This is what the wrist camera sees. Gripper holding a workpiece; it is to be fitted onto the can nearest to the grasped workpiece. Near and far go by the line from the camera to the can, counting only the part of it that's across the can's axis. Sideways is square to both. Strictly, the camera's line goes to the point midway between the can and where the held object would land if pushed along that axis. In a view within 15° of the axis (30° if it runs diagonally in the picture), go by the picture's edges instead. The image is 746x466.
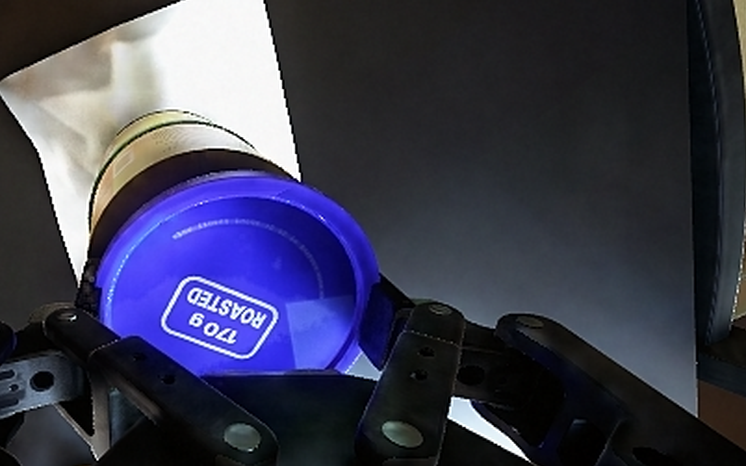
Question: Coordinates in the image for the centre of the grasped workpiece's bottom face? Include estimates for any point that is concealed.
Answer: [230, 307]

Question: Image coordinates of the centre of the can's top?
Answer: [207, 270]

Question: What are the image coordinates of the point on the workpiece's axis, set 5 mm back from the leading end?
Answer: [233, 315]

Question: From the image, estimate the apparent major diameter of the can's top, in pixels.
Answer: 243 px

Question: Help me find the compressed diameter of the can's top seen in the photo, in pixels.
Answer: 215 px

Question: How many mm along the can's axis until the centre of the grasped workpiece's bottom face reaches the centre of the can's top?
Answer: 17.2 mm

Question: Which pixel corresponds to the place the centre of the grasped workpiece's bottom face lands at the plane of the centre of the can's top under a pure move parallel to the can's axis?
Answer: [219, 283]

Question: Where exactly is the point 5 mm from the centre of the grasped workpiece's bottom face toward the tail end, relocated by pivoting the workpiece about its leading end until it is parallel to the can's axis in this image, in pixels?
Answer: [234, 314]

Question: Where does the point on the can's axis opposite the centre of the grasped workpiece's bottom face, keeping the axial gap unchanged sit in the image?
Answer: [216, 293]

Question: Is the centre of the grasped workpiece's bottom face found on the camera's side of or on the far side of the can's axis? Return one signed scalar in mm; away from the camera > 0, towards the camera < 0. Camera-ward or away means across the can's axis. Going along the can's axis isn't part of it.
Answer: +6.6

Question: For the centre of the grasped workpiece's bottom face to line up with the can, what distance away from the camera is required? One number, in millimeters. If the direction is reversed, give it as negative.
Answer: -6.6

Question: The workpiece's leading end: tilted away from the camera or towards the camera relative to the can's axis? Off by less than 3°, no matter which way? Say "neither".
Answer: neither

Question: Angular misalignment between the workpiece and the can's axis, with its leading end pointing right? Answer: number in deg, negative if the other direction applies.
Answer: +3
